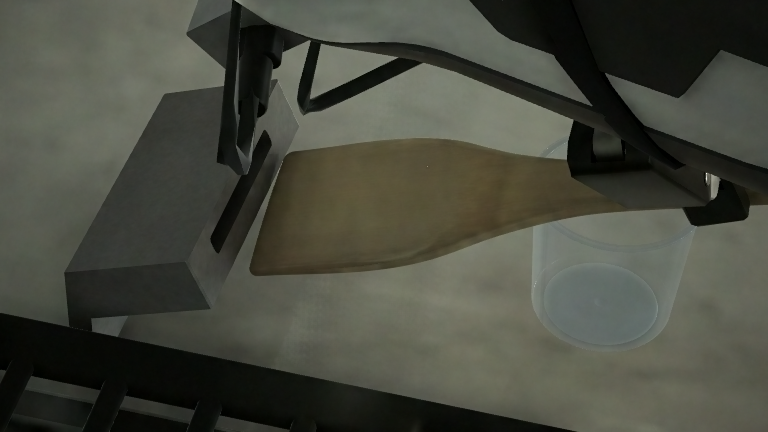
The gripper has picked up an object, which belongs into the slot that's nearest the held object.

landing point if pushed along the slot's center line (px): (260, 214)
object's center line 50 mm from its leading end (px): (383, 204)
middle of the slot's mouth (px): (241, 190)
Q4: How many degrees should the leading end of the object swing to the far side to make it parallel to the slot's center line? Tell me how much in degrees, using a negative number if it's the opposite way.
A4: 0
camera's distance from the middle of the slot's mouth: 79.6 cm
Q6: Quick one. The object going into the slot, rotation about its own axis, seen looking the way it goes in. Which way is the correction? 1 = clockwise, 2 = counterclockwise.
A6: 1
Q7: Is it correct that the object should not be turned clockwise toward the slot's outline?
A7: No
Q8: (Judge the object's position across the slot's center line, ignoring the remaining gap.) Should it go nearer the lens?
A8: Yes
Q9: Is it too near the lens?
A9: No
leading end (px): (265, 213)
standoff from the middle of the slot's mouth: 2 mm
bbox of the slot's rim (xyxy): [209, 127, 272, 256]
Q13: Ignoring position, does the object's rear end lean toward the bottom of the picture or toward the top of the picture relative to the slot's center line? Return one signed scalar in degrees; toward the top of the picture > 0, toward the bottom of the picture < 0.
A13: -1
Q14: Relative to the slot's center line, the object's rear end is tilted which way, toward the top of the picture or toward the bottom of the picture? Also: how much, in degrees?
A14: down, 1°
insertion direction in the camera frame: [-0.90, 0.09, 0.43]
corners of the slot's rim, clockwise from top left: (264, 127), (272, 143), (217, 256), (209, 239)
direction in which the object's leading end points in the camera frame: [-0.90, 0.07, 0.43]
